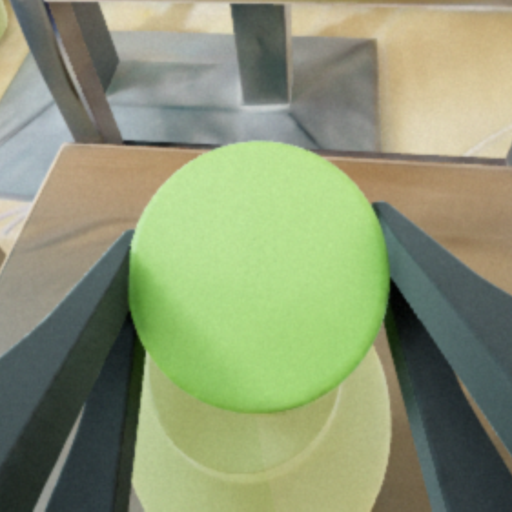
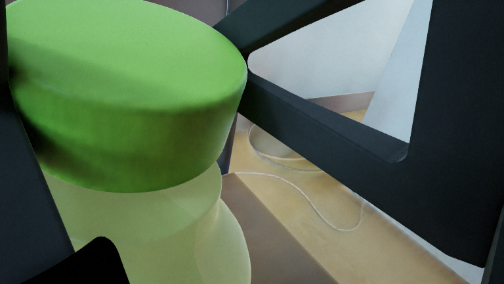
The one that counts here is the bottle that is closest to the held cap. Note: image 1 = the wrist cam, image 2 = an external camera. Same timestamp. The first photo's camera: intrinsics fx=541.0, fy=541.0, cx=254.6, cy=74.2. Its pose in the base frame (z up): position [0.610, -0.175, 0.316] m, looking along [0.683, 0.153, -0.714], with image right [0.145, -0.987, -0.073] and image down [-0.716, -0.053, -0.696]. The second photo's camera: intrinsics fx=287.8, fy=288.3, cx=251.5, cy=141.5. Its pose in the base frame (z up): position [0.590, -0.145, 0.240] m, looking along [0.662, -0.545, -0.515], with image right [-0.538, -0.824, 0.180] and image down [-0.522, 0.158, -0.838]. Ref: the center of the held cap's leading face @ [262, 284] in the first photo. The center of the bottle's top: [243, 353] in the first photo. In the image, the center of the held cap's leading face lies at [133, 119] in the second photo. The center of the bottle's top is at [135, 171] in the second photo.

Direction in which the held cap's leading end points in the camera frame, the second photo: [-0.31, 0.73, 0.61]
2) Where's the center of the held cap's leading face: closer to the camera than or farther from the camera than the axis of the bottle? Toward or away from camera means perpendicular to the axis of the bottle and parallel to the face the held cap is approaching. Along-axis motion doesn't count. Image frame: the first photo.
Farther
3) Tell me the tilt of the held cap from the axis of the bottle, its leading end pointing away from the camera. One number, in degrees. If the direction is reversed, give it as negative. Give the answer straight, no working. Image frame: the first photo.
11
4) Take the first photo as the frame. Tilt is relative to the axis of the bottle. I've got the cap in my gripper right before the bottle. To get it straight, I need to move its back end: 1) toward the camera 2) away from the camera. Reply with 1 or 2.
2
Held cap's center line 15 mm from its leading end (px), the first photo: [258, 267]
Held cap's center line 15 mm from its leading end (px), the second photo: [137, 66]
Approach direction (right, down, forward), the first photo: [0.07, 0.70, 0.71]
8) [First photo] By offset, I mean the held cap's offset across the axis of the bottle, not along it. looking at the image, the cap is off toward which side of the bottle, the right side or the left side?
the right side
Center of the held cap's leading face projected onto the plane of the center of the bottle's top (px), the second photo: [134, 143]
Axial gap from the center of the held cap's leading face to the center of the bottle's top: 7.3 mm
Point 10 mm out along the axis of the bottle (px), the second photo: [133, 135]
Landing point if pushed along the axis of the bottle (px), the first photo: [264, 298]
